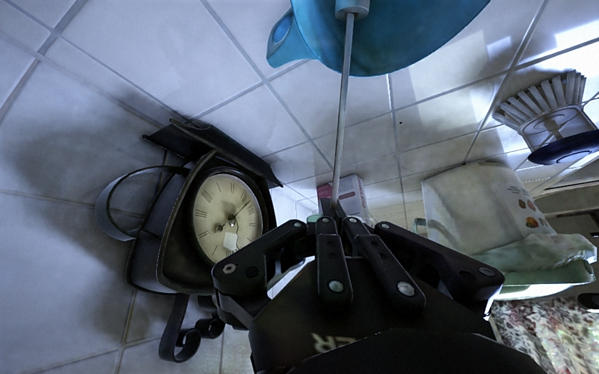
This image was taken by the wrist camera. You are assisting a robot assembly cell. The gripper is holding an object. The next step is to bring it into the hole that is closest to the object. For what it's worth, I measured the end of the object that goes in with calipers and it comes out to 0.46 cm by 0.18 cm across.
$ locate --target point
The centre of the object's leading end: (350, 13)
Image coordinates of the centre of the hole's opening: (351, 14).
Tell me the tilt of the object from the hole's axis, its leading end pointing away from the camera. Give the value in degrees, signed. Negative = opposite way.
1
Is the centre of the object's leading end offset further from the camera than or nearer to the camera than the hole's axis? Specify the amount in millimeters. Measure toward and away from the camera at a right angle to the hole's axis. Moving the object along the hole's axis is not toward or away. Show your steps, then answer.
Leading end at (350, 13), hole at (351, 14)
Gap along the axis ≈ 1.2 mm
Pushed straight in, it lands at (350, 11)
Its miss has a component of 3.2 px nearer to the camera
Scale that way ≈ 0.8 px/mm
Offset = 3.2 / 0.8 = 4.0 mm
Final answer: 4.0 mm nearer
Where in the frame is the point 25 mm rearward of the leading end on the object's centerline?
(345, 64)
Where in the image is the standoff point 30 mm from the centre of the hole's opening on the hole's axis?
(346, 73)
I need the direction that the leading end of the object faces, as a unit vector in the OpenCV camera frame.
[0.03, -0.94, -0.33]
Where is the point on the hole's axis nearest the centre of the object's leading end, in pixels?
(351, 16)
